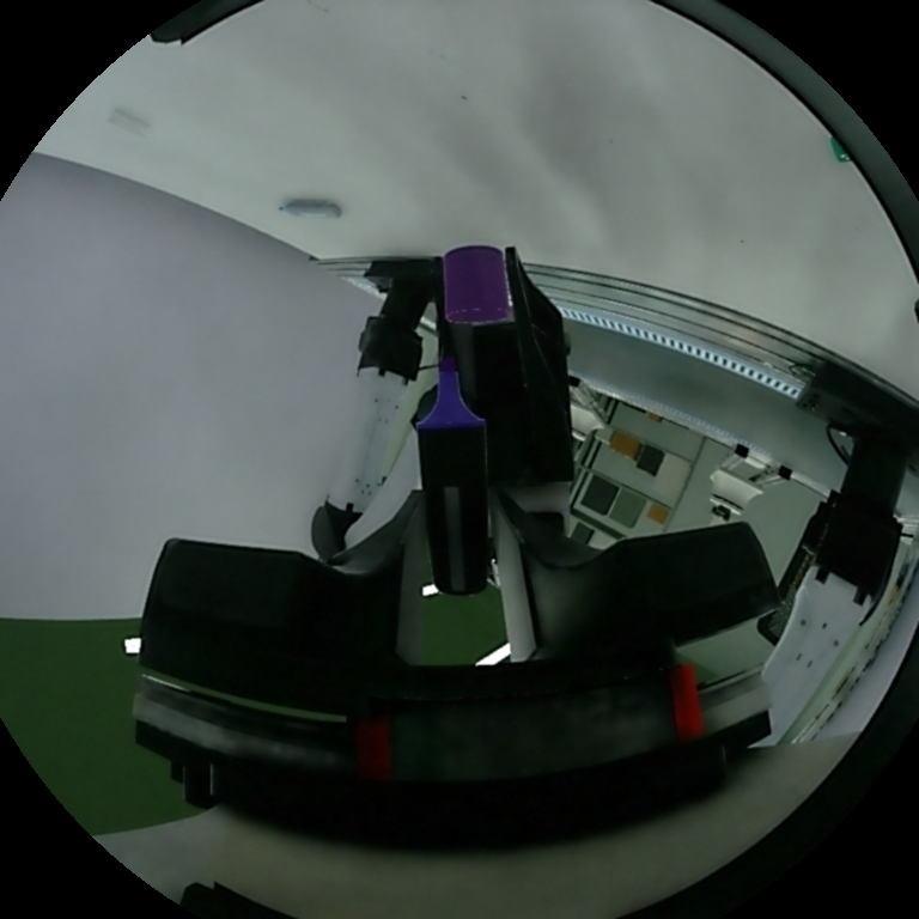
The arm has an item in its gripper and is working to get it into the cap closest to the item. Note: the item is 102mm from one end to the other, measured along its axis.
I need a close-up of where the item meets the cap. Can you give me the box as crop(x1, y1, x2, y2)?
crop(330, 270, 530, 470)
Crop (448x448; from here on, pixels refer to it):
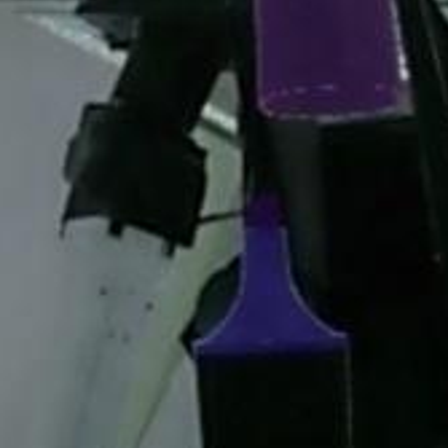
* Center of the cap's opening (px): (331, 102)
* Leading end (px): (262, 192)
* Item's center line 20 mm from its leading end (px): (268, 304)
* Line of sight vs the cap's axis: 69°
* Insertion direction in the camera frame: [-0.05, -1.00, -0.03]
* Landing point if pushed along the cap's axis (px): (257, 99)
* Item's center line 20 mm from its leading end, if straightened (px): (267, 304)
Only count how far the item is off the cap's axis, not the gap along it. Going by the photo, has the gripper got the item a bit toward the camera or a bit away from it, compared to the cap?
A bit toward the camera, 3.7 mm.
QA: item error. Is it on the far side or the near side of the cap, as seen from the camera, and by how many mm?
Near side, 3.7 mm
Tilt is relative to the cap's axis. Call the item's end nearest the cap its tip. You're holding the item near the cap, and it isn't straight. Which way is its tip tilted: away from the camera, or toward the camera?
toward
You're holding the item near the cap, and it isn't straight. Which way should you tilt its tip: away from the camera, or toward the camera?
away
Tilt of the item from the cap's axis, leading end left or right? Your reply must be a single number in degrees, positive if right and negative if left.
0
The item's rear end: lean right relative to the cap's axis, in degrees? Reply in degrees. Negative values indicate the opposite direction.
0
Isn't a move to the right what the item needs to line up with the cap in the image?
Yes
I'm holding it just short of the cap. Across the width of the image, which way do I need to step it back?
To the right.
